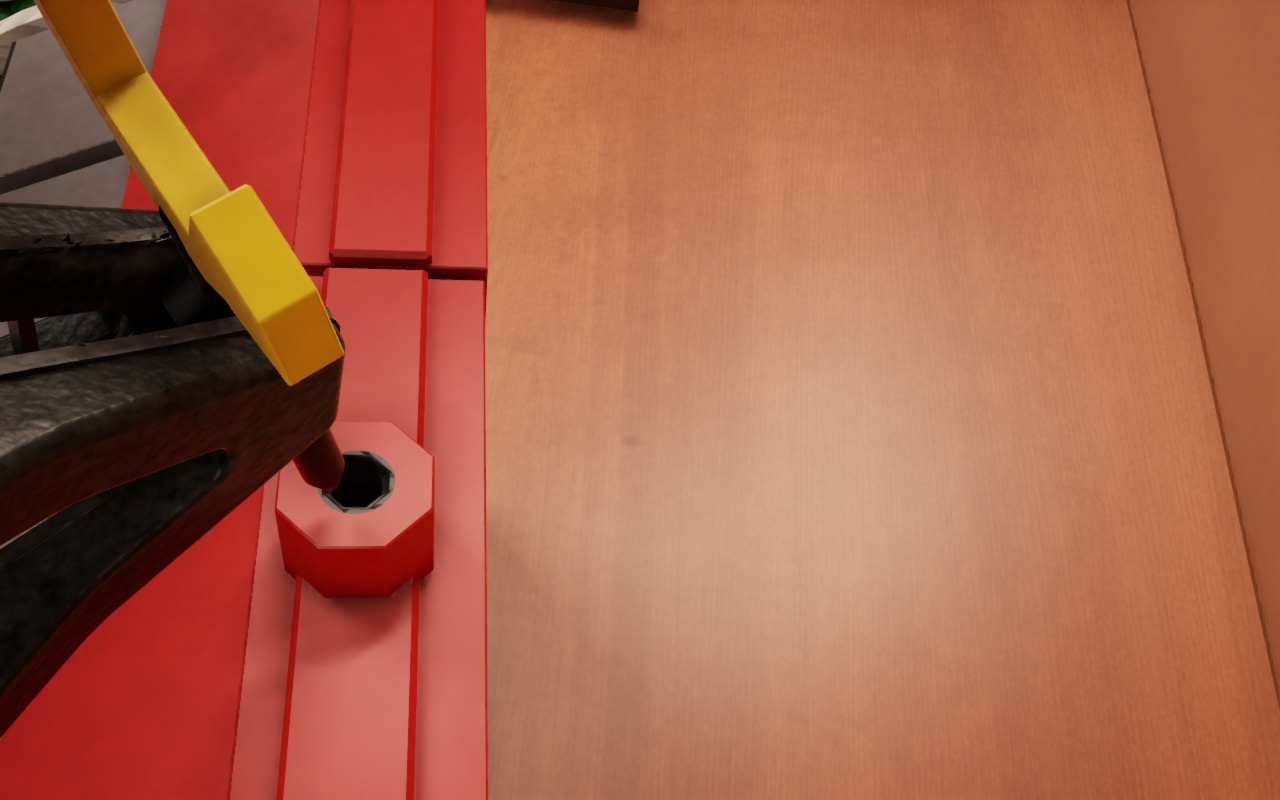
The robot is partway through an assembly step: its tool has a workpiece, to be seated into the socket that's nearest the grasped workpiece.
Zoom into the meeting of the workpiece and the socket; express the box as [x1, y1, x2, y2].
[210, 380, 440, 610]
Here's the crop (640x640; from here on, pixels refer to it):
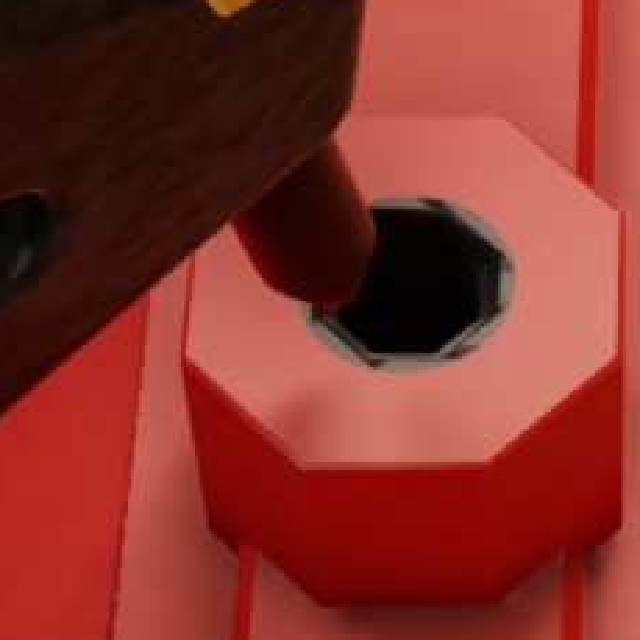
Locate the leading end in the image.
(335, 286)
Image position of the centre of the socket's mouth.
(406, 282)
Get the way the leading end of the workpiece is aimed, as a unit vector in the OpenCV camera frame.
[-0.02, 0.42, 0.91]
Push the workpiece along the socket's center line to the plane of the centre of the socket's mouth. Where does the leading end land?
(341, 343)
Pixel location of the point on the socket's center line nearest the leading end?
(402, 225)
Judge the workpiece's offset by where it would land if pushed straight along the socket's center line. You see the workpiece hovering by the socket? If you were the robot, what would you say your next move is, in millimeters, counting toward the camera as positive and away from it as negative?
-3.3 mm
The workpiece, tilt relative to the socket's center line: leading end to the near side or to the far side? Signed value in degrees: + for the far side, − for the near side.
+11
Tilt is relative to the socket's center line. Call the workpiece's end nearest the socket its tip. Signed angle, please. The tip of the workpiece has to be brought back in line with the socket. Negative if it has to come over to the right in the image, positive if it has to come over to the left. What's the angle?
8°
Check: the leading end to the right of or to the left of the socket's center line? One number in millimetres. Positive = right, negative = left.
-3.5
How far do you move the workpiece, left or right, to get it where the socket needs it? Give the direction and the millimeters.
3.5 mm right
